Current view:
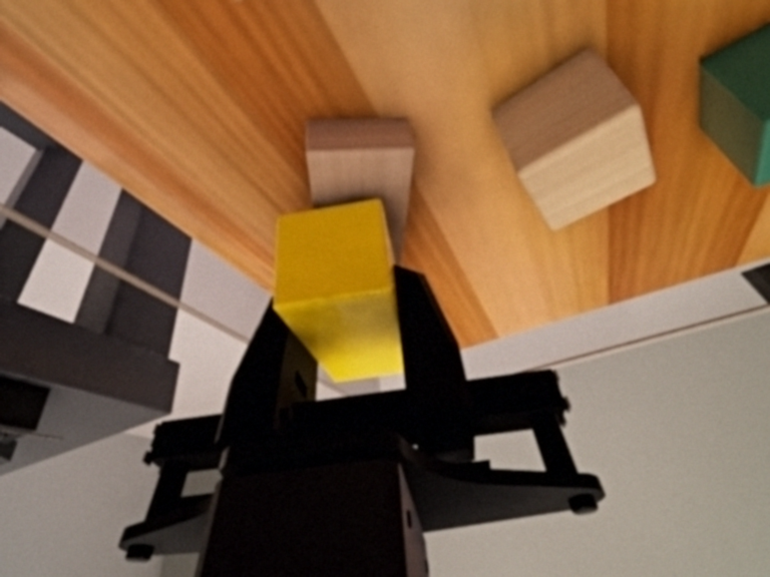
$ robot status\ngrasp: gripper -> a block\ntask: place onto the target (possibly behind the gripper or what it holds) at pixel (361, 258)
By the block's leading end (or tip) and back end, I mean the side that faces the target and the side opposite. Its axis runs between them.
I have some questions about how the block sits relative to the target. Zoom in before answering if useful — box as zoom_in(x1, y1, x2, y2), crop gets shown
zoom_in(90, 60, 490, 460)
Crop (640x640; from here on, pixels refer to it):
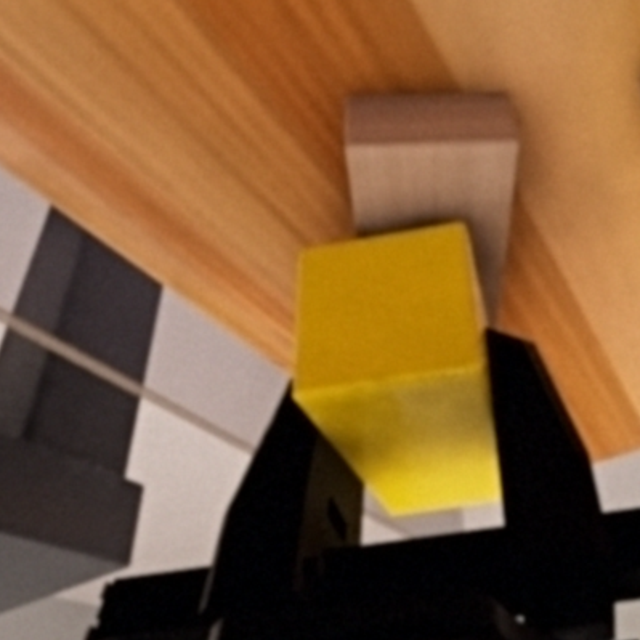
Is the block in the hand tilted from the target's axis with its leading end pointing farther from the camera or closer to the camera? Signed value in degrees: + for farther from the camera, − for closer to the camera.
-4
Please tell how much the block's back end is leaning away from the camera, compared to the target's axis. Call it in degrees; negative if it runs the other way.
4
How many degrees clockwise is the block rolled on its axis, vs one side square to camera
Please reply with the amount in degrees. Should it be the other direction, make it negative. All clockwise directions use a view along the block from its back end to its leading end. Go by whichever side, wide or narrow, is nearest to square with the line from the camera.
-10
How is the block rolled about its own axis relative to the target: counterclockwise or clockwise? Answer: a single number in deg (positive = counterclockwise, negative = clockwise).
11
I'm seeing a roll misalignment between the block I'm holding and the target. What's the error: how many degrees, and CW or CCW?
11° CCW
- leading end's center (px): [417, 328]
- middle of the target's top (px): [434, 318]
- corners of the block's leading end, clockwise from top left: [297, 247], [464, 218], [501, 385], [386, 403]
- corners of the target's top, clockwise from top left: [342, 146], [522, 140], [487, 416], [380, 425]
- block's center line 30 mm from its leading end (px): [426, 458]
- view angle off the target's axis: 51°
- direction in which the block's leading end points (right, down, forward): [-0.10, -0.86, 0.51]
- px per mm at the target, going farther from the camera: 2.9
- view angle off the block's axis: 56°
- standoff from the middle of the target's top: 3 mm
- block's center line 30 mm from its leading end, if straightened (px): [428, 453]
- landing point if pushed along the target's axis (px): [416, 318]
